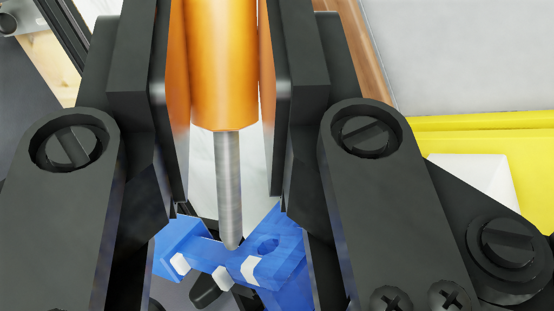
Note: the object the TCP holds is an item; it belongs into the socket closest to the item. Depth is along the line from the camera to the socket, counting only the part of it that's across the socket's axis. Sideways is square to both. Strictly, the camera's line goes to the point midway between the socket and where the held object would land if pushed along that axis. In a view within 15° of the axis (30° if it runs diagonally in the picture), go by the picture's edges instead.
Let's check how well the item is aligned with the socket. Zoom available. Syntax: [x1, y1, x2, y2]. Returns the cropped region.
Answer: [60, 61, 310, 311]
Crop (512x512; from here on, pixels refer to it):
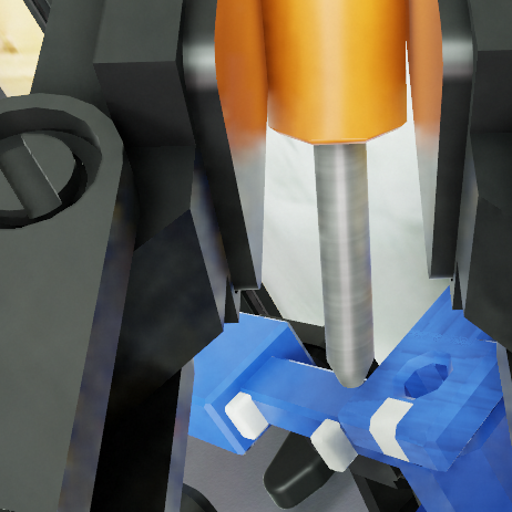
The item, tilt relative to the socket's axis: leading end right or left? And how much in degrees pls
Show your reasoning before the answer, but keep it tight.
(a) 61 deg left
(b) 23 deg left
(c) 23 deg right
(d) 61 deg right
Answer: Leading end at [352, 382]
30 mm back along its center line: [340, 166]
If it were straight, that would be at [234, 194]
The difference has a component of 105.5 px right
At about 8.85 px/mm, that's 105.5 / 8.85 = 11.9 mm
Its back end leans asin(11.9 / 30) = 23° that way, so its leading end points left
Final answer: b
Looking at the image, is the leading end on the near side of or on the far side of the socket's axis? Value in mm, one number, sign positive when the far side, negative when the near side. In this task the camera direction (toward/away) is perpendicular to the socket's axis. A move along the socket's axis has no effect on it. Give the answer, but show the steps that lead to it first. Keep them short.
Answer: Leading end at [352, 382], socket at [422, 375]
Gap along the axis ≈ 8.2 mm
Pushed straight in, it lands at [380, 427]
Its miss has a component of 22.0 px to the near side
Scale that way ≈ 4.39 px/mm
Offset = 22.0 / 4.39 = 5.0 mm
Final answer: -5.0
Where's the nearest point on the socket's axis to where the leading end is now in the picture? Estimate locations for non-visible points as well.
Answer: [396, 330]
